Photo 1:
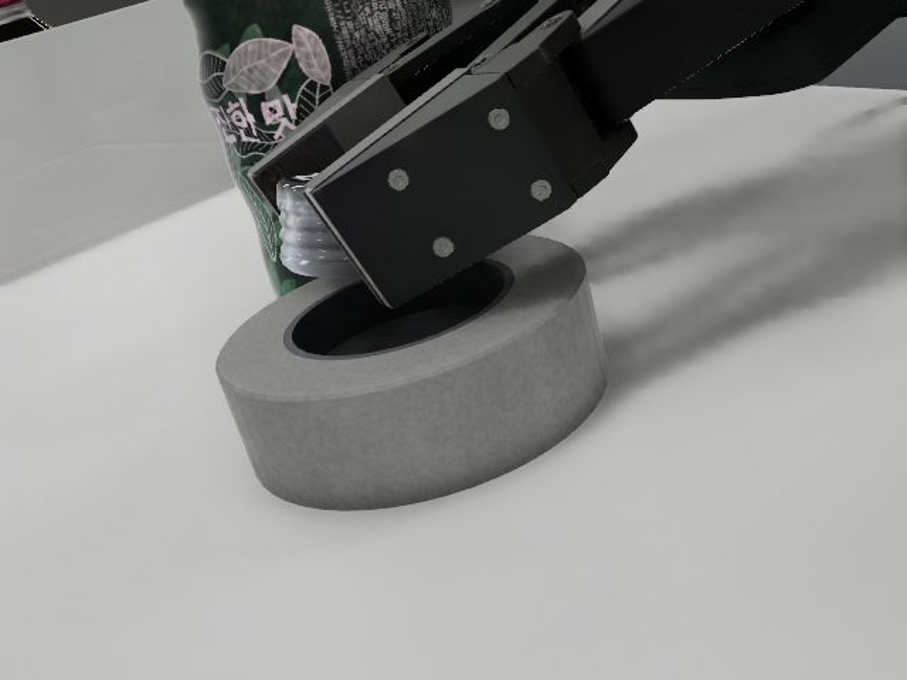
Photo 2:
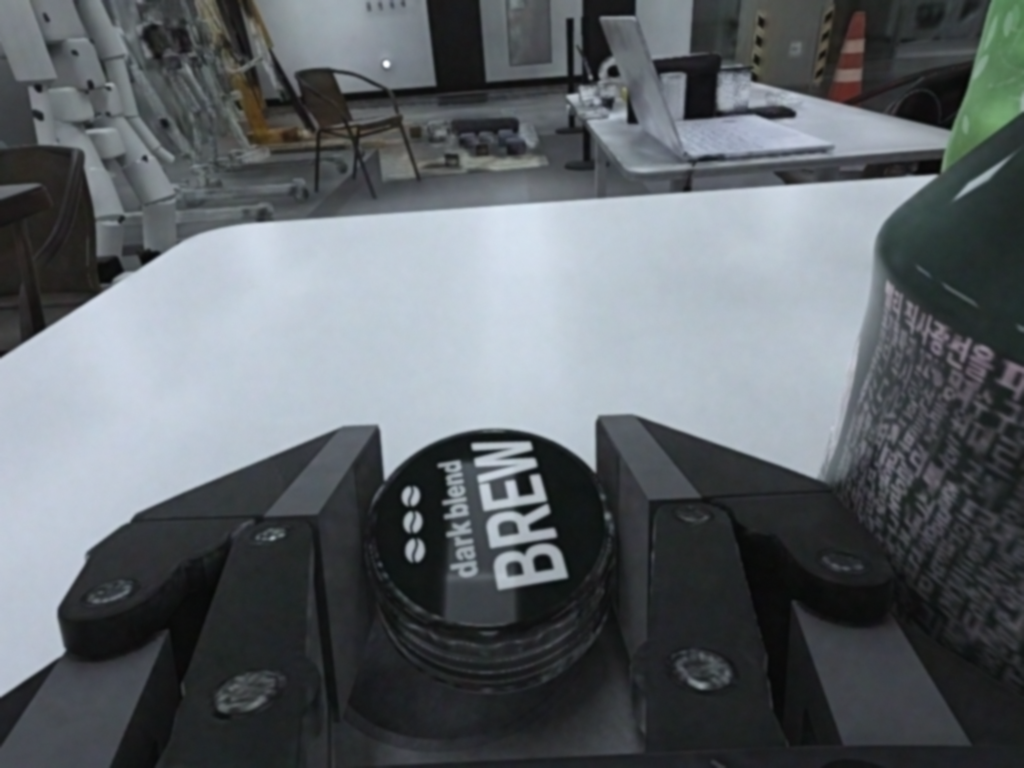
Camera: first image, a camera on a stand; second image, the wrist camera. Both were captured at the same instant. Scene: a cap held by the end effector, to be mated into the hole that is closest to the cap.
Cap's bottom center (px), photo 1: (376, 259)
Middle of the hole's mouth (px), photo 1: (397, 304)
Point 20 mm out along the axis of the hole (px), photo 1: (369, 211)
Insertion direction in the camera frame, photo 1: [0.25, 0.89, 0.38]
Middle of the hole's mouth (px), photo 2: (455, 612)
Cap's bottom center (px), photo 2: (494, 578)
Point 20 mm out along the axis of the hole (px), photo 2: (441, 525)
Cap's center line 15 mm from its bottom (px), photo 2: (490, 525)
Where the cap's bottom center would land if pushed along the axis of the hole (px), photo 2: (498, 611)
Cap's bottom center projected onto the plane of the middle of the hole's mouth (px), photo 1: (387, 295)
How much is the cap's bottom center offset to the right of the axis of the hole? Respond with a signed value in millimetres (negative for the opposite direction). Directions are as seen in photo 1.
-1.6
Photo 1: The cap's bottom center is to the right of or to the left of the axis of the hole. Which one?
Left
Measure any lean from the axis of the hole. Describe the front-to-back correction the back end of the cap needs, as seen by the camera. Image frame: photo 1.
Leaning toward the camera
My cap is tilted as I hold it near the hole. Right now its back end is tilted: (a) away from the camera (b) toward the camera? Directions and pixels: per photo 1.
a
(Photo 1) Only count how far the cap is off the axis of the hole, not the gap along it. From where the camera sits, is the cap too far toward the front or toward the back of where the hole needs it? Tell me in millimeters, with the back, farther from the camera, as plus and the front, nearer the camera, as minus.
+7.3 mm
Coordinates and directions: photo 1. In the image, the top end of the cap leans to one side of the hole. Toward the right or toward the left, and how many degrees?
Toward the right, 11.6°
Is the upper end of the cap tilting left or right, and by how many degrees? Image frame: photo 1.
Right, 11.6 degrees
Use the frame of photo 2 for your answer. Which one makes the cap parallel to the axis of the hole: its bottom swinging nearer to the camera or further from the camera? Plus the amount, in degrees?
Nearer, 12.9 deg
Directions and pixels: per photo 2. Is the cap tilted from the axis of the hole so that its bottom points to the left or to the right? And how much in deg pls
Left, 0.3 deg
